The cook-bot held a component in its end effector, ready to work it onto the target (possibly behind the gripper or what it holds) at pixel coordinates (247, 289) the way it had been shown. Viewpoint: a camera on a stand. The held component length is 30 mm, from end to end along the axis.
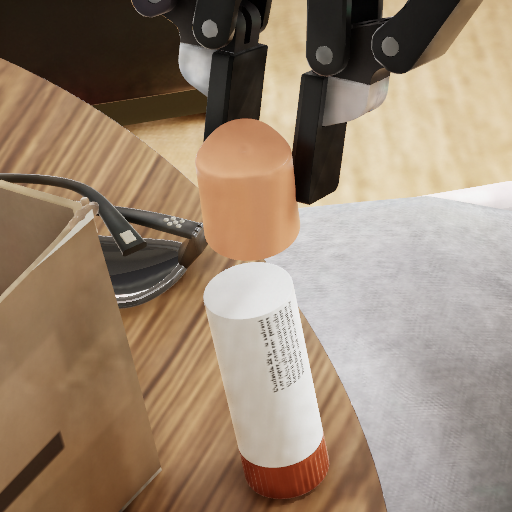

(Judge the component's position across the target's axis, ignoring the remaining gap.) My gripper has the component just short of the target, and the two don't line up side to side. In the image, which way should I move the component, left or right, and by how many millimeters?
Left, 5.1 mm

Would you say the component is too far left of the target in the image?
No

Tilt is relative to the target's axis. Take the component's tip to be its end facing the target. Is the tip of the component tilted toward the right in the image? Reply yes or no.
no

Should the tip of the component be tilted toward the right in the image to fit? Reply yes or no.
yes

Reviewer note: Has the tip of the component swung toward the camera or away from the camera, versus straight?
The tip has swung 5.8° away from the camera.

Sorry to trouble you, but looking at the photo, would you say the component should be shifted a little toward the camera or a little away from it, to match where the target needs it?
away
